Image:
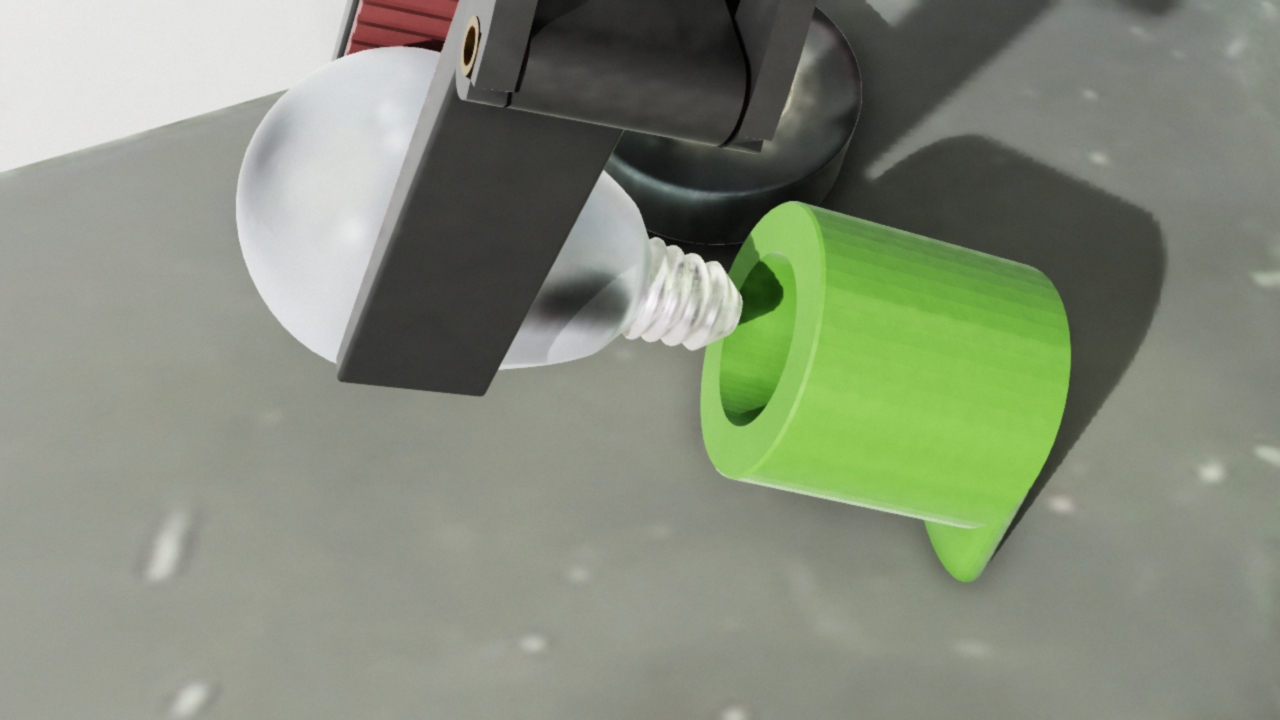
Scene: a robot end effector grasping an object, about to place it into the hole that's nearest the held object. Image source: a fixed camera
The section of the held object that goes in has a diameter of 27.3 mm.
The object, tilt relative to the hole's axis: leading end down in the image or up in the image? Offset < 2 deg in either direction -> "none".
down
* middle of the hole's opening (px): (756, 338)
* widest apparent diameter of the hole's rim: 179 px
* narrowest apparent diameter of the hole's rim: 66 px

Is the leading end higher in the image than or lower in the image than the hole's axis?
higher

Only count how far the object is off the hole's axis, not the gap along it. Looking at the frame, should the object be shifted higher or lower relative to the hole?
Lower
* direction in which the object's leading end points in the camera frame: [0.90, 0.26, 0.34]
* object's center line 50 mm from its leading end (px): (470, 234)
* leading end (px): (737, 315)

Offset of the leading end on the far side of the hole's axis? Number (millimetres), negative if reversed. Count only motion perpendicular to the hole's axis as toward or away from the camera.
2.9

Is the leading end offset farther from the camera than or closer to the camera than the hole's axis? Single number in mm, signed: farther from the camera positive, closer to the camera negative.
2.9
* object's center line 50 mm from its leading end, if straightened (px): (464, 248)

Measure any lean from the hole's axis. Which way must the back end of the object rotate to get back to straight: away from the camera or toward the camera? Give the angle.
Away from the camera, 3°

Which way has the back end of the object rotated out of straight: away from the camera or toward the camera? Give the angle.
Toward the camera, 3°
